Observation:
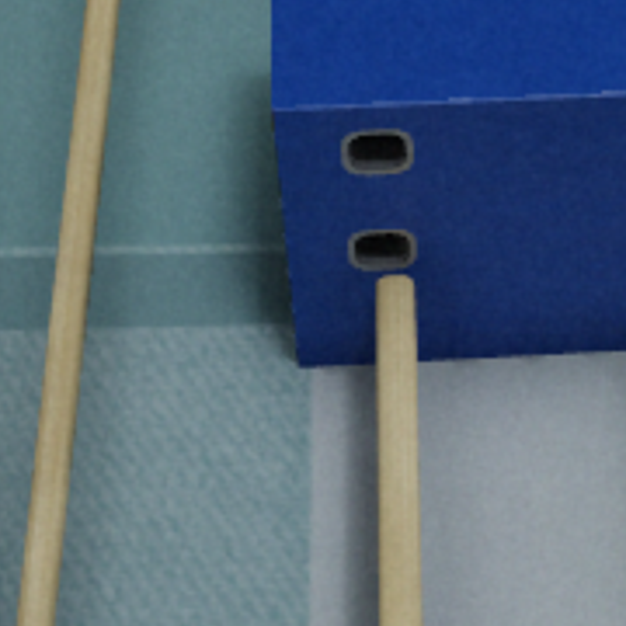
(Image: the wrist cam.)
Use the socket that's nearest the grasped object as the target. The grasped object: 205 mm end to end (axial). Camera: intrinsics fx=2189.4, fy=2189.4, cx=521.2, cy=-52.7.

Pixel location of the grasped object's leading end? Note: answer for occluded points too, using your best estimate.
(395, 286)
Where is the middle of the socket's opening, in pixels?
(382, 250)
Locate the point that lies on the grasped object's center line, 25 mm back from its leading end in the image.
(397, 438)
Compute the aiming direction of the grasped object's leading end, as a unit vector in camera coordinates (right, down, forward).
[-0.06, -0.64, 0.77]
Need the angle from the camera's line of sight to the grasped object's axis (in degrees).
48
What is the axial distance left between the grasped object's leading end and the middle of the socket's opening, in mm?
2.4
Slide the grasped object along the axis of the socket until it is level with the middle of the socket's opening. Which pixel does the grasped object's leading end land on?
(394, 272)
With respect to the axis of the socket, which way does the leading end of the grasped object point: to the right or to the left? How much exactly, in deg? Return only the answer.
1° right
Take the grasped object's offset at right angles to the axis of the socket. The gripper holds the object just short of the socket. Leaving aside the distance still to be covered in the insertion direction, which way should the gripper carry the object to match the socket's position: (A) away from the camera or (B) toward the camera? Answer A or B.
B
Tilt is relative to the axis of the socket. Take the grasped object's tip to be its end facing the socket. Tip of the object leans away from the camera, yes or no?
Yes
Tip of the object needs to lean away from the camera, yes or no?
No
